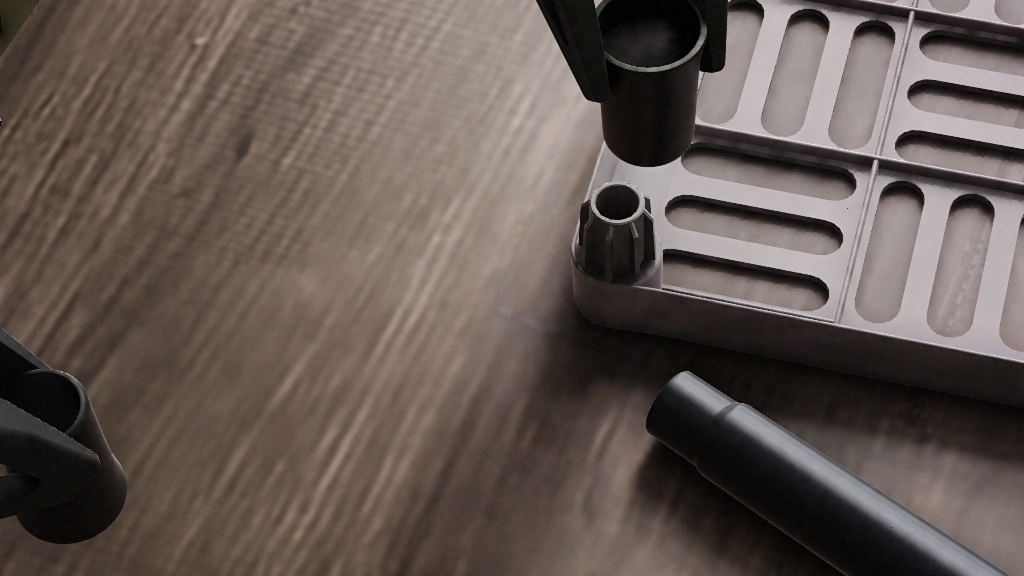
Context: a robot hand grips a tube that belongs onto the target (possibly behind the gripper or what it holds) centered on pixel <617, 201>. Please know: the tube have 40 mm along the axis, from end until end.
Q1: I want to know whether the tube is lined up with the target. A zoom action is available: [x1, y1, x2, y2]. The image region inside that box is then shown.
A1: [450, 0, 820, 370]
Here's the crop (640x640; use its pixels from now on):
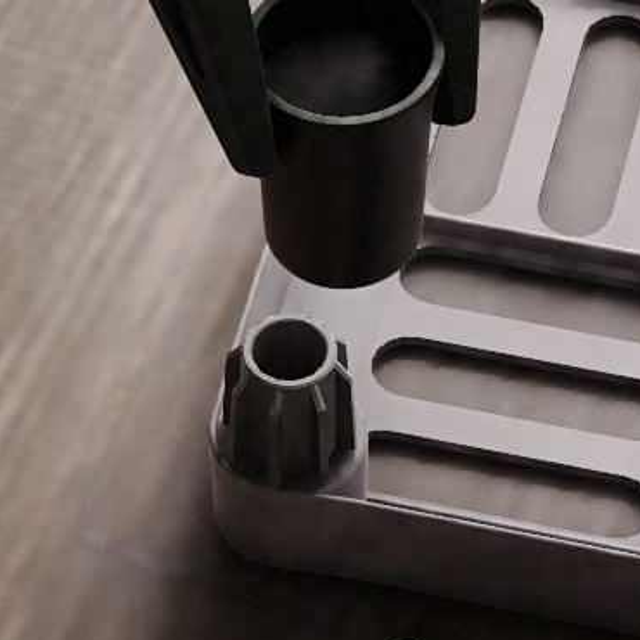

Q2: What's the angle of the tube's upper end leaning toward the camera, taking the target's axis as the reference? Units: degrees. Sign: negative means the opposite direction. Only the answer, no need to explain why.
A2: +1

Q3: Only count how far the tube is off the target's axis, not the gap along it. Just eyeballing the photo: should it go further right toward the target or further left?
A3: It should go further left.

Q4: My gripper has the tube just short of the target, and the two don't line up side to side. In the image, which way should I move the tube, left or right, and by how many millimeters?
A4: Left, 7.7 mm

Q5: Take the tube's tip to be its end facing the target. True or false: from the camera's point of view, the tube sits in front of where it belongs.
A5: True

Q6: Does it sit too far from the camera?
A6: No.

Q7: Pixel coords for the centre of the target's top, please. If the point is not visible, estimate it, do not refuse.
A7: [289, 349]

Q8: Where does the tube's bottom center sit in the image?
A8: [343, 232]

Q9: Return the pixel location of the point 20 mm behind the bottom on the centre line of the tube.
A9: [343, 141]

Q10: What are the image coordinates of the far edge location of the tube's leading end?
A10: [343, 171]

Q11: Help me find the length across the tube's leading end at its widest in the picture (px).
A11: 158 px

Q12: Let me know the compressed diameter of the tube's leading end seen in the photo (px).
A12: 122 px

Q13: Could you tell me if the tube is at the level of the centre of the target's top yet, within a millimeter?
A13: No

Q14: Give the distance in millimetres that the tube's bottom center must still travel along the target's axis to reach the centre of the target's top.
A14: 30.3 mm

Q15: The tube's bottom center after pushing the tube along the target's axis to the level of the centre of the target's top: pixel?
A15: [341, 363]

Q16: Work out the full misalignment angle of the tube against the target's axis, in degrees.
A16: 1°
